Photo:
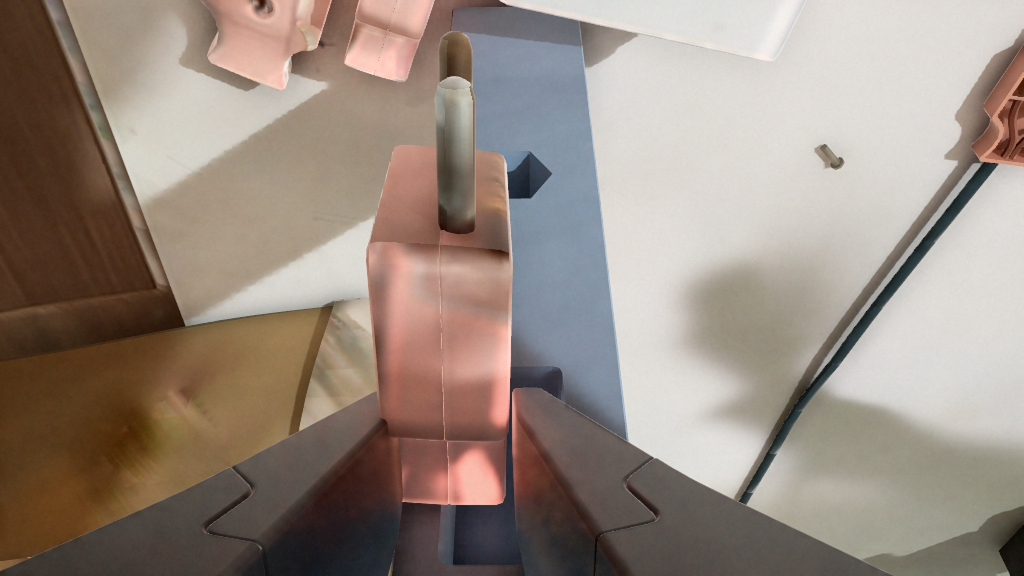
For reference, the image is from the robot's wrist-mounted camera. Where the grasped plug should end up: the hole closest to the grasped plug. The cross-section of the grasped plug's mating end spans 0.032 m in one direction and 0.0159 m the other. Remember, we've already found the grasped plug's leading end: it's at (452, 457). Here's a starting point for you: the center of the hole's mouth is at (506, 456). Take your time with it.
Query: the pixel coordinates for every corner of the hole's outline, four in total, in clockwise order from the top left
(450, 367), (563, 366), (574, 564), (436, 565)
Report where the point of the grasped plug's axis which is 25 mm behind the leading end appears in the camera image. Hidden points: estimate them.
(451, 317)
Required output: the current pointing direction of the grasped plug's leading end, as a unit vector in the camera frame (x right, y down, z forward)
[-0.03, 0.86, 0.51]
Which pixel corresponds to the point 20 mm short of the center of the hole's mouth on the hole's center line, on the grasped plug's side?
(503, 375)
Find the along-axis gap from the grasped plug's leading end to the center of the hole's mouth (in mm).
3.5
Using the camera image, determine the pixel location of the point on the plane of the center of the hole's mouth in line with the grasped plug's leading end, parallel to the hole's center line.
(454, 470)
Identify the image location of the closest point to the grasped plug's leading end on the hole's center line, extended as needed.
(505, 443)
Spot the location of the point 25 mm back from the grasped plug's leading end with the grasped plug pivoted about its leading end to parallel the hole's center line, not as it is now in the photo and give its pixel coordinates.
(439, 350)
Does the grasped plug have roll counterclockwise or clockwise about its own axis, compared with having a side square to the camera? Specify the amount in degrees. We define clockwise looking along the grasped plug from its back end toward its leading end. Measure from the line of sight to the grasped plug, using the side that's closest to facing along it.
2° clockwise
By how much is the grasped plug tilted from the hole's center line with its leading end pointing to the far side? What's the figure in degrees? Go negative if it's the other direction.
-15
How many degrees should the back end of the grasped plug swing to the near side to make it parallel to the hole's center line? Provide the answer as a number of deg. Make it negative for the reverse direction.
15
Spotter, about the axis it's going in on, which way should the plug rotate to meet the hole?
Clockwise
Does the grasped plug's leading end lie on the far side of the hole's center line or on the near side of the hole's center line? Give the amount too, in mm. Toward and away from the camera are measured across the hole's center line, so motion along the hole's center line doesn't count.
1.6 mm to the near side
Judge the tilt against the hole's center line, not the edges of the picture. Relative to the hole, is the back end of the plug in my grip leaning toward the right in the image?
Yes
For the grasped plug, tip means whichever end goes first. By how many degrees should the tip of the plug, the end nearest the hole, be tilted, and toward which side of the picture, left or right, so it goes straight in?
4° to the right
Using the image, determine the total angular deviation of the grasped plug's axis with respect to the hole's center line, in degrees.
15
